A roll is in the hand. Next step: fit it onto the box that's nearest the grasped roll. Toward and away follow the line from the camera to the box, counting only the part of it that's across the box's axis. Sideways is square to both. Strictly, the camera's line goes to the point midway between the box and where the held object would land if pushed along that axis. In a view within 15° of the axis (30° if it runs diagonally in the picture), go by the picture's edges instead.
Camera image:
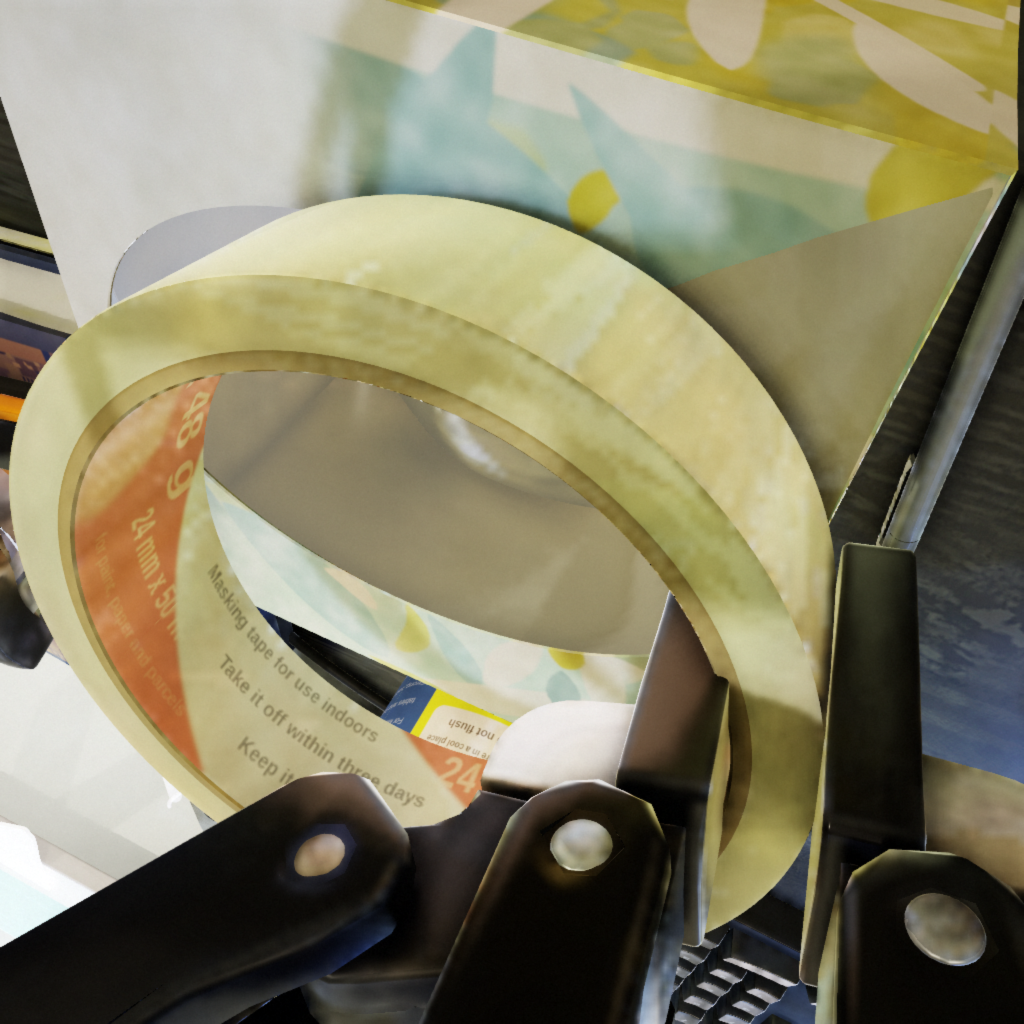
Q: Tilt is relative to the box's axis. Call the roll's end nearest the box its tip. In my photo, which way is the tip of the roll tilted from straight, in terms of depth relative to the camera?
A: Away from the camera
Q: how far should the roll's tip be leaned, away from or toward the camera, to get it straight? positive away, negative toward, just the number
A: -10°
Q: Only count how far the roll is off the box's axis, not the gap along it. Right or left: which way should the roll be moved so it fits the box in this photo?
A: left
